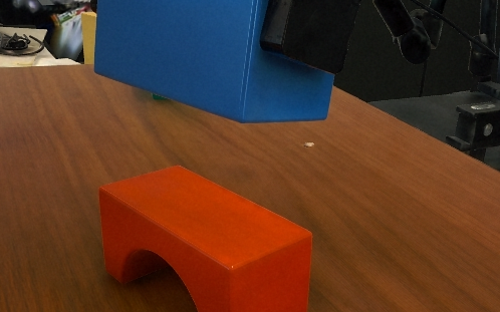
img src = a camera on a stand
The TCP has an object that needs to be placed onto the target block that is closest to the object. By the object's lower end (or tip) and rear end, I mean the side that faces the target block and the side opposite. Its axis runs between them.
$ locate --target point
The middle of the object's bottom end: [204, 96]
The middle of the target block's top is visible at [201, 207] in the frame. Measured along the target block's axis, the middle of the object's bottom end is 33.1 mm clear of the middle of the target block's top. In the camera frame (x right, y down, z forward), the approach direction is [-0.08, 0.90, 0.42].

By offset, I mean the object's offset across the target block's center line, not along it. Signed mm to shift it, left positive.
0.8 mm

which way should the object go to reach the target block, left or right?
left

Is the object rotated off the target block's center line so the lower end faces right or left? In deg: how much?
Left, 5 degrees

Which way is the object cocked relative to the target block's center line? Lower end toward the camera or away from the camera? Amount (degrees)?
Toward, 7 degrees

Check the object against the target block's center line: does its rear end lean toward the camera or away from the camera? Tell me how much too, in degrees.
Away, 7 degrees

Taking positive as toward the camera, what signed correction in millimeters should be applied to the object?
-3.9 mm

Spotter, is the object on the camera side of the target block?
Yes
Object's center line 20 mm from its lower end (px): [212, 14]
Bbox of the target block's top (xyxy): [95, 163, 315, 268]
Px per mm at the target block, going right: 3.6
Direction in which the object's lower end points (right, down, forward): [-0.15, 0.95, 0.29]
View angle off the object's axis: 81 degrees
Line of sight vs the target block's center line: 64 degrees
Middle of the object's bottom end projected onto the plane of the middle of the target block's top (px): [203, 214]
